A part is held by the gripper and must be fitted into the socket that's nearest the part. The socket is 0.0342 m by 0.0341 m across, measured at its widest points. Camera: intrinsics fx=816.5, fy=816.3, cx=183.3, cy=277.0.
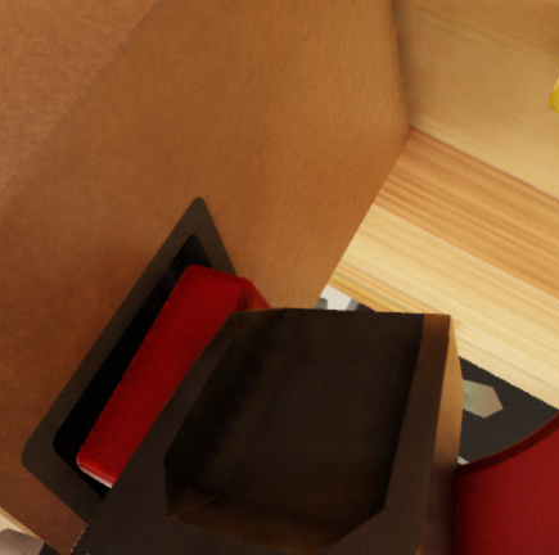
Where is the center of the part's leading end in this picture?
(181, 402)
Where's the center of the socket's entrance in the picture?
(168, 393)
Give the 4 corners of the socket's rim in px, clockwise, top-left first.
(193, 228), (254, 357), (146, 542), (48, 444)
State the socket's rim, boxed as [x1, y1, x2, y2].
[48, 228, 254, 542]
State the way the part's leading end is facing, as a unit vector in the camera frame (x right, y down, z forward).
[-0.76, -0.23, 0.61]
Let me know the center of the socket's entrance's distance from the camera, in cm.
11.7 cm
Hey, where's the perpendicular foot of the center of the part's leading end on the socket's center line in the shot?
(184, 400)
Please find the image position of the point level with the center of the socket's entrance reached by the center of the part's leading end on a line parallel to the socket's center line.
(166, 395)
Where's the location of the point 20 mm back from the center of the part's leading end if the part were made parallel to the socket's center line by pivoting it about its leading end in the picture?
(309, 456)
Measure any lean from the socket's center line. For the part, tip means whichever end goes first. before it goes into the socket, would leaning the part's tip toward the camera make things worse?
no
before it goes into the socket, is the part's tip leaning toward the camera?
no
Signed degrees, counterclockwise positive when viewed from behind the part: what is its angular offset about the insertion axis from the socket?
+7
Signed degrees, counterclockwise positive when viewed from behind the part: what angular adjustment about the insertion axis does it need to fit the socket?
-7
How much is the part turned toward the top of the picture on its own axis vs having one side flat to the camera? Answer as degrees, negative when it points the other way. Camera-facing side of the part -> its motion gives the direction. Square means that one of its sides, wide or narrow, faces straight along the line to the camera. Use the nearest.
11
